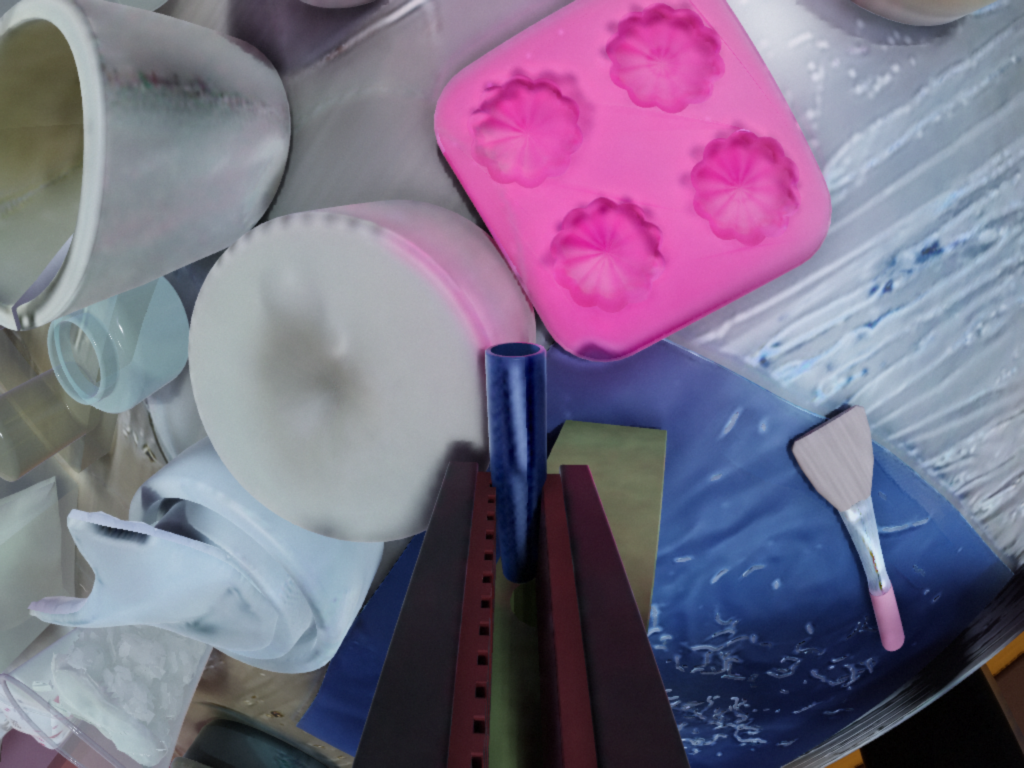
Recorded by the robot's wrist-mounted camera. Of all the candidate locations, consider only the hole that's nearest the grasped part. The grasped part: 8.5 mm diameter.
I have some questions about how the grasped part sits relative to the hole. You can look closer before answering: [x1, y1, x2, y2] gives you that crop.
[450, 440, 710, 700]
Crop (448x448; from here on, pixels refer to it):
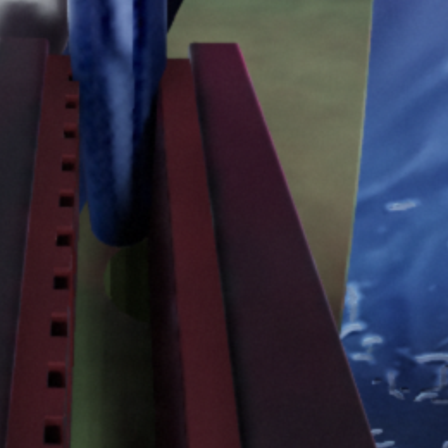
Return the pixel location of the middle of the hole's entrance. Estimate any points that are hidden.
(169, 278)
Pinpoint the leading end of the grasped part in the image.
(122, 233)
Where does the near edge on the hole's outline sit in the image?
(169, 326)
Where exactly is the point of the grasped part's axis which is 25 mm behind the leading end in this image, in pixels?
(116, 11)
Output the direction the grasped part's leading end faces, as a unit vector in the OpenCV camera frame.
[0.03, 0.94, 0.33]
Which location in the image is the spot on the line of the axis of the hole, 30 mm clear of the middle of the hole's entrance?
(176, 24)
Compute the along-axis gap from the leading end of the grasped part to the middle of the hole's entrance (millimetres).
4.5 mm
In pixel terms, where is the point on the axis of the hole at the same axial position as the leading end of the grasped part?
(170, 246)
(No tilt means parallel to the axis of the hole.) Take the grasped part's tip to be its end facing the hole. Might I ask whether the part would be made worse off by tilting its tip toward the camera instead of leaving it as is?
Yes
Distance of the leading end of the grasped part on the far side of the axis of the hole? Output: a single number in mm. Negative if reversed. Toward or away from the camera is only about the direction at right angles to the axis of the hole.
+1.9
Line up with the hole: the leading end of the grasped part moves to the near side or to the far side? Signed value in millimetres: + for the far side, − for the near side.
-1.9
